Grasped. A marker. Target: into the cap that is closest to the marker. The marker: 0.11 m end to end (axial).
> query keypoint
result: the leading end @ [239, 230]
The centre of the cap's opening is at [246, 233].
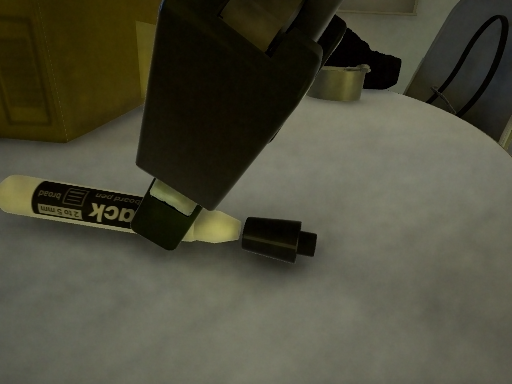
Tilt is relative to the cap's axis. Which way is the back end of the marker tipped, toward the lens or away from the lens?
Toward the lens
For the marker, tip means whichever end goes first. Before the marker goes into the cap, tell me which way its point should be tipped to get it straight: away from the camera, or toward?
Toward
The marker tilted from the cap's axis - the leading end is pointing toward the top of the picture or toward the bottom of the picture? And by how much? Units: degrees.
Up, 1°
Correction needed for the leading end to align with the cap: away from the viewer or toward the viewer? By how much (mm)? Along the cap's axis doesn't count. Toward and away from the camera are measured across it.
Hard to tell from this view: somewhere between 2 mm toward and 9 mm away. A closer look or another angle would help.
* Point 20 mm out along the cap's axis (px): [204, 225]
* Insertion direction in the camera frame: [0.97, 0.15, -0.18]
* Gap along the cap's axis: 3 mm
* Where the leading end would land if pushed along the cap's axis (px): [247, 232]
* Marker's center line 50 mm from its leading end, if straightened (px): [137, 212]
